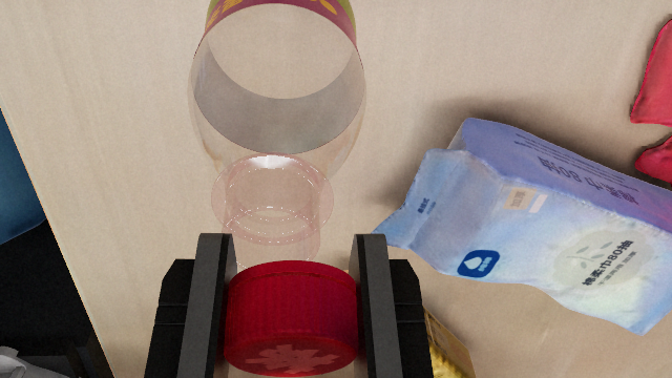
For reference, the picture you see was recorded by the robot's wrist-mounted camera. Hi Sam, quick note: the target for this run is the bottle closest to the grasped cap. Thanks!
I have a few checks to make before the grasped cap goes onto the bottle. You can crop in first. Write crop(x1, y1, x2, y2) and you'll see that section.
crop(140, 98, 420, 378)
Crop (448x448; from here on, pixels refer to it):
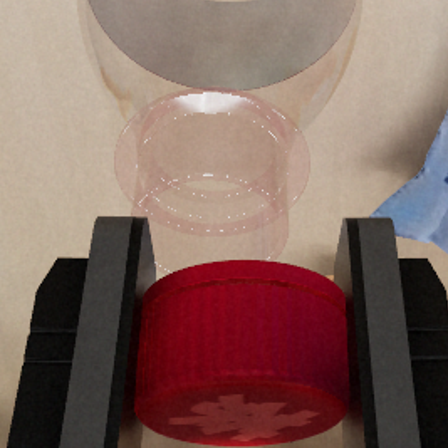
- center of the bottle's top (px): [209, 232]
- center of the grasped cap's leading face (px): [244, 306]
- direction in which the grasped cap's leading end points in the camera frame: [-0.03, -0.82, 0.57]
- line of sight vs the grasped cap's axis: 66 deg
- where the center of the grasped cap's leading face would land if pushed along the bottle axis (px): [244, 234]

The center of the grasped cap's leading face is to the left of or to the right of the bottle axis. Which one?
right

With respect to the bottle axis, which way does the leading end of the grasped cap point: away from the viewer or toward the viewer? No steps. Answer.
toward

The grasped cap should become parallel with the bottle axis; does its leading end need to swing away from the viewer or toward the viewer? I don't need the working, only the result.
away

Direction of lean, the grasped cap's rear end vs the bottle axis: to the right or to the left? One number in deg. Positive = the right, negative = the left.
0
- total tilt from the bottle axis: 15 deg
